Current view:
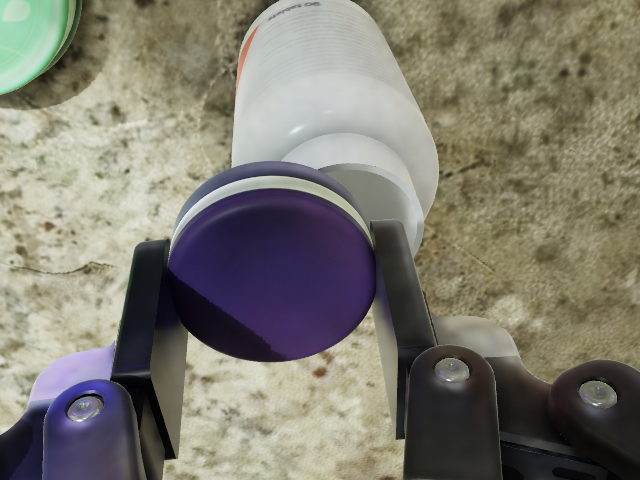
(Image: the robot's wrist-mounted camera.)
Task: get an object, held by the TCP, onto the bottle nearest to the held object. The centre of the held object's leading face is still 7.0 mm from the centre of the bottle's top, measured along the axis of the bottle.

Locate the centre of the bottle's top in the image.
(345, 233)

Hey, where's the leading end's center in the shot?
(272, 246)

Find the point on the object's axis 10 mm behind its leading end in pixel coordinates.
(273, 276)

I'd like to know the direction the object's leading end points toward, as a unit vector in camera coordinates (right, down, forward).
[-0.07, -0.58, 0.81]

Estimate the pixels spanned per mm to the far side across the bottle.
3.9

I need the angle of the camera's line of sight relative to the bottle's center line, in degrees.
34.0°

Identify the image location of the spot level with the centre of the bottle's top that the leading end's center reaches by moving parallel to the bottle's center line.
(271, 227)

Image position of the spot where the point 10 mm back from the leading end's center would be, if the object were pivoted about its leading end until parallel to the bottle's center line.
(273, 275)

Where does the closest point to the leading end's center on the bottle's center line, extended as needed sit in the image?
(349, 251)

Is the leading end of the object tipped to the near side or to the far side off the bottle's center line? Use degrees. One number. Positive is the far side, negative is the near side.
-1.2

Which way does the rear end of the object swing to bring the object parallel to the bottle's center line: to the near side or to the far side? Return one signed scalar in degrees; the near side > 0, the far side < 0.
1.2

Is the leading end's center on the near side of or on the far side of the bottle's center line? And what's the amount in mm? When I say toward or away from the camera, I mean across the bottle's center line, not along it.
near side, 3.6 mm

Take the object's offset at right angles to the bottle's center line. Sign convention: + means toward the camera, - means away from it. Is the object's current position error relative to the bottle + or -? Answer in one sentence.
The error is +.

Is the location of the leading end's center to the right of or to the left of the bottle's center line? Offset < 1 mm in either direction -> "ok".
left

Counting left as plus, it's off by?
15.6 mm
